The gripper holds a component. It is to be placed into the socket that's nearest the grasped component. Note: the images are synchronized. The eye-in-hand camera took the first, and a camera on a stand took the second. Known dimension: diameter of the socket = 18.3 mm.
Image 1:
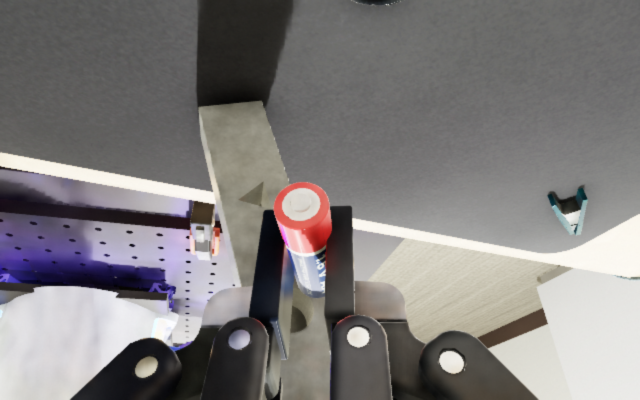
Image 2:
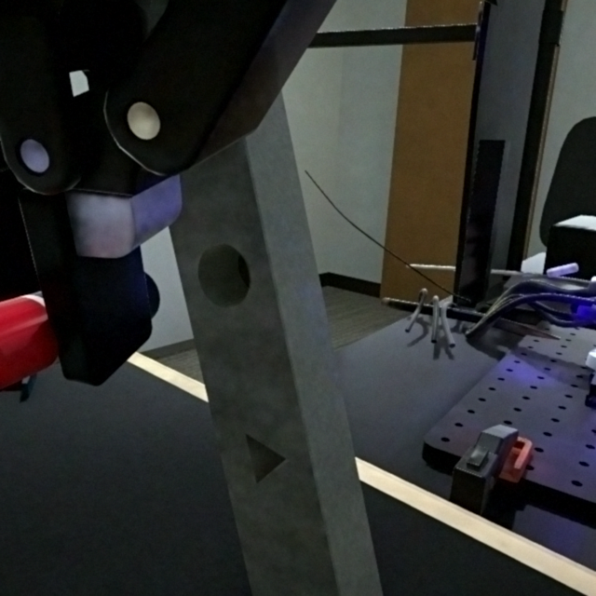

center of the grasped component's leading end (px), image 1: (317, 279)
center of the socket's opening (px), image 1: (290, 309)
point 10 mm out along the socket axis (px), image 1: (293, 300)
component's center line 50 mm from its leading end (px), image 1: (300, 203)
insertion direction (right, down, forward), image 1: [-0.17, 0.55, 0.82]
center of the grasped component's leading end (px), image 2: (136, 295)
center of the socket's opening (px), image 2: (223, 276)
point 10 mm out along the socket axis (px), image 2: (199, 282)
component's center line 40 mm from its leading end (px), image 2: (10, 341)
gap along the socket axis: 26.5 mm
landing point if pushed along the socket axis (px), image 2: (205, 277)
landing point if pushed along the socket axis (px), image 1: (306, 306)

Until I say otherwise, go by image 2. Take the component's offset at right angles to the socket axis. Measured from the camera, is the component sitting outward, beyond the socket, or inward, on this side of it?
Outward

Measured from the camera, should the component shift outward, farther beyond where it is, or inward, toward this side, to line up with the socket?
Inward

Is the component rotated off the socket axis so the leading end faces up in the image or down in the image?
up

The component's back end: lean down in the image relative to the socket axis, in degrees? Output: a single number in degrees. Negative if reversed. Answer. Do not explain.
3

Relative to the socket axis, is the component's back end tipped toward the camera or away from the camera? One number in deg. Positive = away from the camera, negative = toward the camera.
-14
